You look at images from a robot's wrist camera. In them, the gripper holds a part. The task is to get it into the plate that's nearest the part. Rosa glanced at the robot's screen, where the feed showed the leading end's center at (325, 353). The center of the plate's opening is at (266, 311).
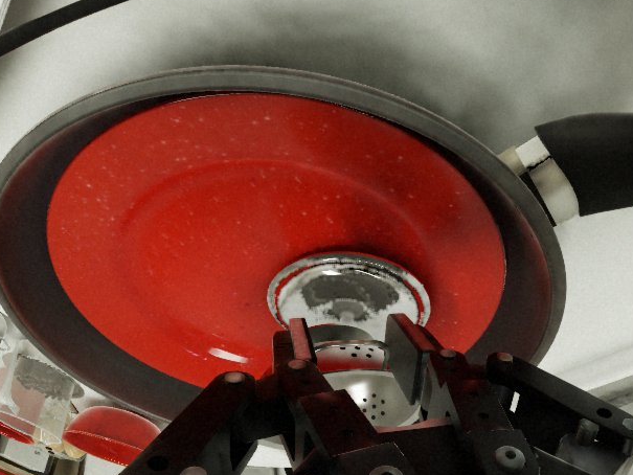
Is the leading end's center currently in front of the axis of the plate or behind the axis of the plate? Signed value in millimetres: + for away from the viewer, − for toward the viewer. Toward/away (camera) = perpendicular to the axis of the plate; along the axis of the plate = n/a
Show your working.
Leading end at (325, 353), plate at (266, 311)
Gap along the axis ≈ 14.9 mm
Pushed straight in, it lands at (326, 330)
Its miss has a component of 12.9 px away from the viewer
Scale that way ≈ 0.97 px/mm
Offset = 12.9 / 0.97 = 13.3 mm
Answer: 13.3
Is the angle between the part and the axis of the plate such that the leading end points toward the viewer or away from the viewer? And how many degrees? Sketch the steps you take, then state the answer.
Leading end at (325, 353)
10 mm back along its center line: (327, 368)
If it were straight, that would be at (324, 369)
The difference has a component of 0.5 px toward the viewer
At about 0.85 px/mm, that's 0.5 / 0.85 = 0.6 mm
Its rear end leans asin(0.6 / 10) = 3° that way, so its leading end points away from the viewer
Answer: 3° away
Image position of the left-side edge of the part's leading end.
(275, 354)
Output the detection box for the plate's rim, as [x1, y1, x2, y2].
[52, 101, 498, 400]
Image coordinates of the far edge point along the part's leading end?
(320, 377)
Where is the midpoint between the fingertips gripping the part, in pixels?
(344, 337)
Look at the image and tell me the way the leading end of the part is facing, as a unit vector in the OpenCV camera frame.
[-0.02, -0.72, 0.69]
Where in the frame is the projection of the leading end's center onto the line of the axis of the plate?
(262, 334)
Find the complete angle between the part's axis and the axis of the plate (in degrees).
10
